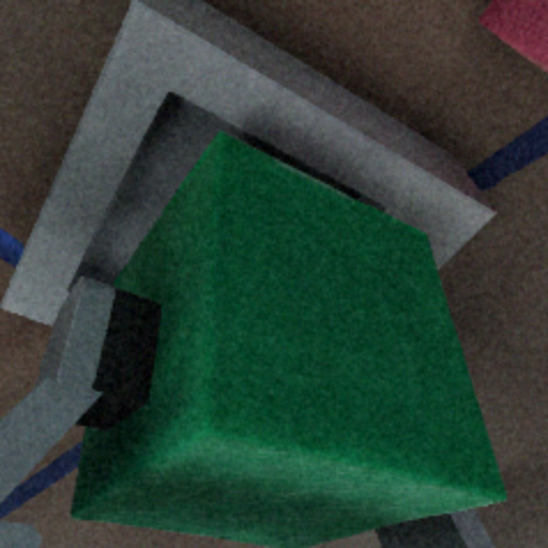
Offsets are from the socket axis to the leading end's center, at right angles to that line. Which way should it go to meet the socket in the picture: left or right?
Left
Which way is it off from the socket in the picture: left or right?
Right
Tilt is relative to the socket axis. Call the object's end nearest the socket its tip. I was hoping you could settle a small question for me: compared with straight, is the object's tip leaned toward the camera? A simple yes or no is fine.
Yes
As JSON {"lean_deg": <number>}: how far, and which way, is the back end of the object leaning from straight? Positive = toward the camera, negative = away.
{"lean_deg": -13}
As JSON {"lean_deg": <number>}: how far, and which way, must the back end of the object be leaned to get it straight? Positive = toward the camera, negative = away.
{"lean_deg": 13}
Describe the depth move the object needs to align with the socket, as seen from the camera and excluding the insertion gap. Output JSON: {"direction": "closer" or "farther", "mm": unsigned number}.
{"direction": "farther", "mm": 2.6}
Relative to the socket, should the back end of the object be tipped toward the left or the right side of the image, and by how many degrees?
Toward the right side, 4 degrees
